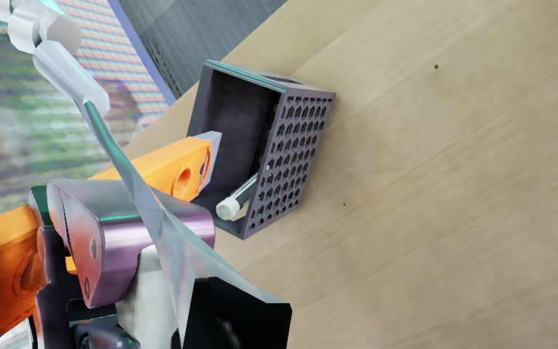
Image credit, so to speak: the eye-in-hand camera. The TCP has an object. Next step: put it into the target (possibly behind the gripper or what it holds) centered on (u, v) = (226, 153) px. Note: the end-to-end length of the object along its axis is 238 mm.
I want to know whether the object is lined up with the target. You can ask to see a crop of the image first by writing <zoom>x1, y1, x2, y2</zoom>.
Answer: <zoom>80, 20, 370, 310</zoom>
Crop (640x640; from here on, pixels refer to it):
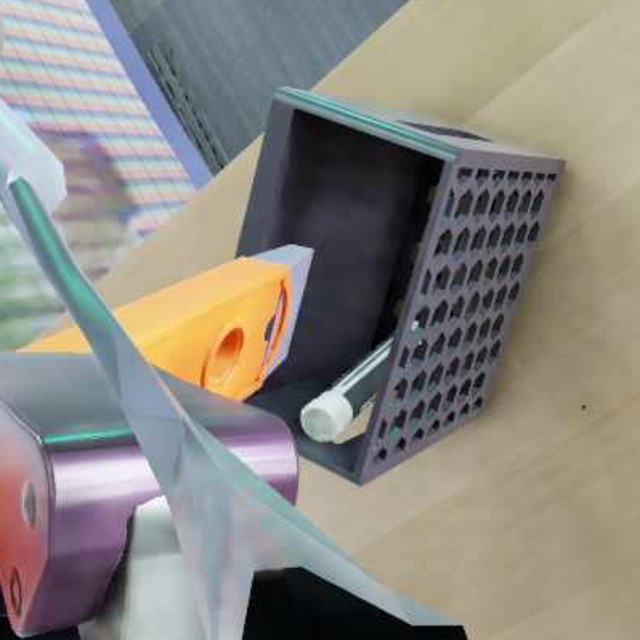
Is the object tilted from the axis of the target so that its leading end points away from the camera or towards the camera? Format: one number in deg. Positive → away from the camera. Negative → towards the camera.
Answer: +8
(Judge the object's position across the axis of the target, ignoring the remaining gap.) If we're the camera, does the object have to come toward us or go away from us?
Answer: away from us
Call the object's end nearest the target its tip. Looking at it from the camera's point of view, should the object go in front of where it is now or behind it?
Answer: behind
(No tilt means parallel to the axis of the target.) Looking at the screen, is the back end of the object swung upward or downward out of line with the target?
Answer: downward
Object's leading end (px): (288, 301)
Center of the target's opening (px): (324, 293)
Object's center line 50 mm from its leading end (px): (225, 339)
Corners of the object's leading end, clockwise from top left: (291, 241), (314, 249), (286, 359), (264, 351)
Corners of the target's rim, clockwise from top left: (294, 107), (446, 160), (353, 474), (220, 408)
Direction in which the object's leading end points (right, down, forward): [0.24, -0.27, 0.93]
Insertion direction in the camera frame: [0.40, -0.14, 0.90]
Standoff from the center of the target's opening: 29 mm
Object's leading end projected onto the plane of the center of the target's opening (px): (330, 293)
